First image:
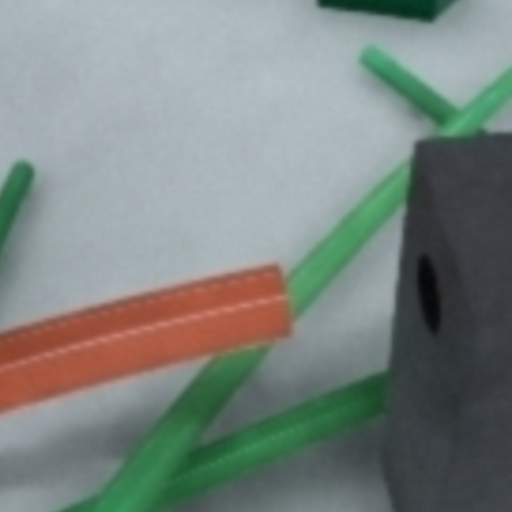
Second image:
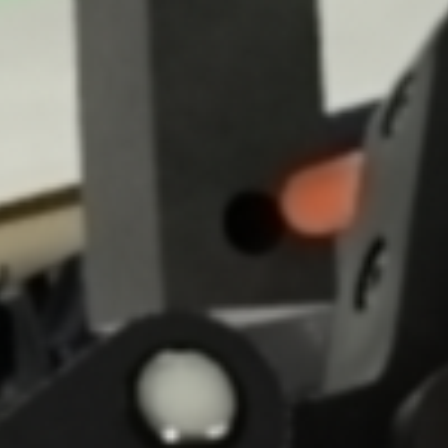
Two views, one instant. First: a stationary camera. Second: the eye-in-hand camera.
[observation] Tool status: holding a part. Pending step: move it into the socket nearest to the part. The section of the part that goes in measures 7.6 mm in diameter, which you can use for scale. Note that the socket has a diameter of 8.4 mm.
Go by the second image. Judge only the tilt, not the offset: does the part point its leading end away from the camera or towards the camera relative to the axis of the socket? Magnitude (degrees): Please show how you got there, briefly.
Leading end at (313, 201)
10 mm back along its center line: (336, 195)
If it were straight, that would be at (342, 191)
The difference has a component of 7.1 px towards the camera
At about 8.08 px/mm, that's 7.1 / 8.08 = 0.9 mm
Its back end leans asin(0.9 / 10) = 5° that way, so its leading end points away from the camera
Final answer: 5 deg away
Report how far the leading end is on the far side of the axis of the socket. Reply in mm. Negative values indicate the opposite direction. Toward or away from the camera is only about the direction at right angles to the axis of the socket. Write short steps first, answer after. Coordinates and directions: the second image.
The second image: leading end at (313, 201), socket at (254, 223)
The first image: leading end at (283, 300), socket at (428, 294)
Let g be the gap along the axis, d the offset away from the second image's camera, and s the offset downward in the second image
s ≈ 0.0 mm
In the second image it looks 7.6 mm out along the axis: 0.32 g + 0.95 d = 7.6
In the first image it looks 14.5 mm out along the axis: 0.97 g + 0.19 d - 0.13 s = 14.5
Solving: g = 14.3 mm, d = 3.2 mm
Final answer: 3.2
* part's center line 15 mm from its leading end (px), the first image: (137, 335)
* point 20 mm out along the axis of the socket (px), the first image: (229, 329)
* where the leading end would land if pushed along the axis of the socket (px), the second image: (276, 215)
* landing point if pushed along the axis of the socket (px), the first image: (420, 277)
